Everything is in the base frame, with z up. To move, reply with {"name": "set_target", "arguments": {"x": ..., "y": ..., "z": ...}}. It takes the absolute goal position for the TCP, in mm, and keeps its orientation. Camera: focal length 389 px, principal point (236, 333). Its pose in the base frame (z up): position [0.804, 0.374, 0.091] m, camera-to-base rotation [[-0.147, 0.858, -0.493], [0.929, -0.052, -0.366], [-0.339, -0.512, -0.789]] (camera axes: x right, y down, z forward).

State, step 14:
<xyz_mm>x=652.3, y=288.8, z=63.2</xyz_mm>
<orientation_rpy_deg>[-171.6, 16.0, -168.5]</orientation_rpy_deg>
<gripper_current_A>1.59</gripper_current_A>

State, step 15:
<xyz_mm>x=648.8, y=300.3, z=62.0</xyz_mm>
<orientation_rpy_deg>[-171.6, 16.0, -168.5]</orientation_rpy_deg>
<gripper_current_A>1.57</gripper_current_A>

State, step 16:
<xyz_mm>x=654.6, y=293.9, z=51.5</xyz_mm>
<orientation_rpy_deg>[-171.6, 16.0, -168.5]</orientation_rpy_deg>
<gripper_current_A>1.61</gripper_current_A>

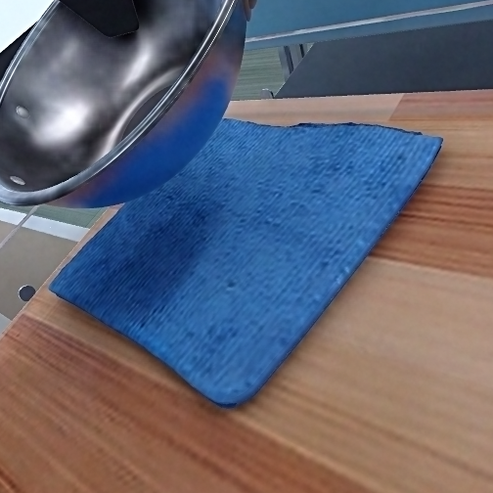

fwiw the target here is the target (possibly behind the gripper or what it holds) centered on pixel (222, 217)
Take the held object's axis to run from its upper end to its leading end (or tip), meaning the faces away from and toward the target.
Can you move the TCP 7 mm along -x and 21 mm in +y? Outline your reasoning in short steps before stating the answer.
Now at x=654.6, y=293.9, z=51.5
Move by x=-7.0, y=21.0, z=0.0
x: 654.6 - 7.0 = 647.6
y: 293.9 + 21.0 = 314.9
z: 51.5 + 0.0 = 51.5
=> {"name": "set_target", "arguments": {"x": 647.6, "y": 314.9, "z": 51.5}}

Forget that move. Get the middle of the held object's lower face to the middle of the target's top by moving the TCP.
{"name": "set_target", "arguments": {"x": 670.7, "y": 308.3, "z": 24.4}}

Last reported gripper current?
1.61 A
